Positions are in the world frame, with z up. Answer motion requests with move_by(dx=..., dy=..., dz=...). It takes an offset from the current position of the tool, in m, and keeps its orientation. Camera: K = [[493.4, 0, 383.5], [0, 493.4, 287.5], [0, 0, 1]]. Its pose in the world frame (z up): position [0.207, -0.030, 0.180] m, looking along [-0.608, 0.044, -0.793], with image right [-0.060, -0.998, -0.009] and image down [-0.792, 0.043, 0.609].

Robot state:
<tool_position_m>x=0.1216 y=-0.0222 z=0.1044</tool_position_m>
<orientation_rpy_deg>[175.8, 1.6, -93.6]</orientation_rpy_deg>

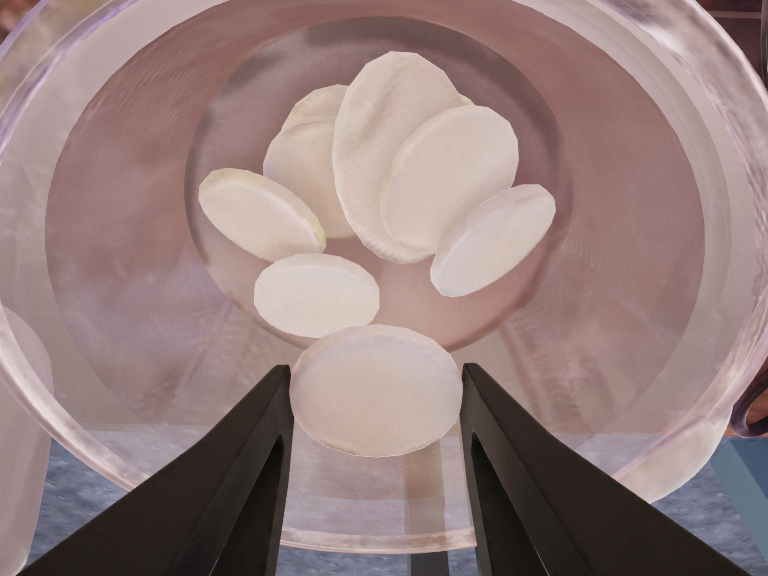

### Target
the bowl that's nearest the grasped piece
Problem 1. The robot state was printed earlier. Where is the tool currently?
x=0.1216 y=-0.0222 z=0.1044

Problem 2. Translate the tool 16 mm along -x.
move_by(dx=-0.0160, dy=0.0000, dz=0.0000)

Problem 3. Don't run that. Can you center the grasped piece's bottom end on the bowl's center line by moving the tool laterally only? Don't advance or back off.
move_by(dx=0.0015, dy=0.0006, dz=0.0000)
